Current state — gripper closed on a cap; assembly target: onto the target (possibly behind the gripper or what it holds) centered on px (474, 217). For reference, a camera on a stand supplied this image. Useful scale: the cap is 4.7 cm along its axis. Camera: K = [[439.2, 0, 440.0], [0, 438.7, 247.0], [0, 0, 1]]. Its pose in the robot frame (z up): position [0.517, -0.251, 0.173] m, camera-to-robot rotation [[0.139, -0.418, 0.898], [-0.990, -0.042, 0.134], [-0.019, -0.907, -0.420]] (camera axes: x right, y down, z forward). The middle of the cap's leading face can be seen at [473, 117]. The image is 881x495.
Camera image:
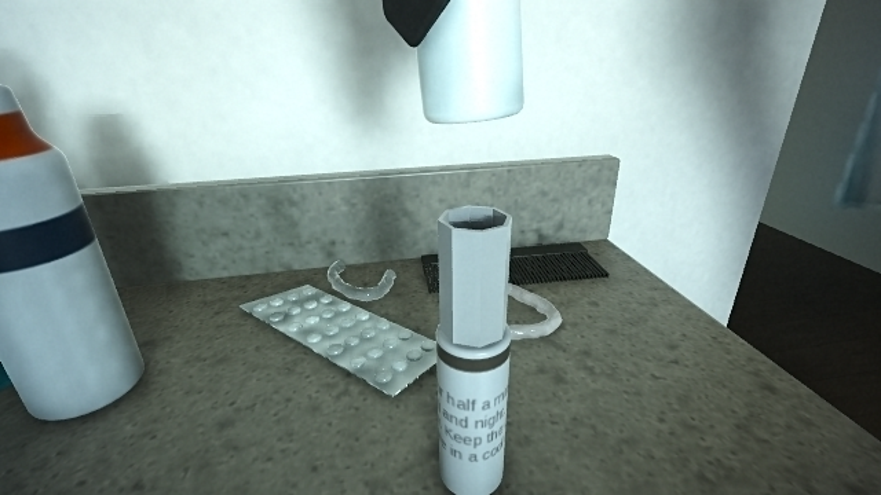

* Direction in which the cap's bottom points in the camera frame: [0.11, 0.92, 0.38]
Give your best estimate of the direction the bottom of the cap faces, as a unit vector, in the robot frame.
[-0.03, -0.10, -1.00]
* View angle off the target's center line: 69 degrees
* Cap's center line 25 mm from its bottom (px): [466, 24]
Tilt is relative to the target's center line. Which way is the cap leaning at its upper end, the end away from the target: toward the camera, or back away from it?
Back away from it
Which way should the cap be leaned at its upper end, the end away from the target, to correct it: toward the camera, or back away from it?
Toward the camera
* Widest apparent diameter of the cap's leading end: 99 px
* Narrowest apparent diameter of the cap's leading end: 11 px
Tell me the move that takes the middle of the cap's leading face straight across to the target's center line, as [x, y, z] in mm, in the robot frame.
[-0.4, -0.8, 0.0]
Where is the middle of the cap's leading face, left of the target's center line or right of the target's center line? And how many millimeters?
Left, 1 mm
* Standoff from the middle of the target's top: 32 mm
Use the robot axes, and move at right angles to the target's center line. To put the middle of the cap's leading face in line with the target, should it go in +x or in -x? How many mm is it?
0 mm
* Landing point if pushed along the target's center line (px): [472, 217]
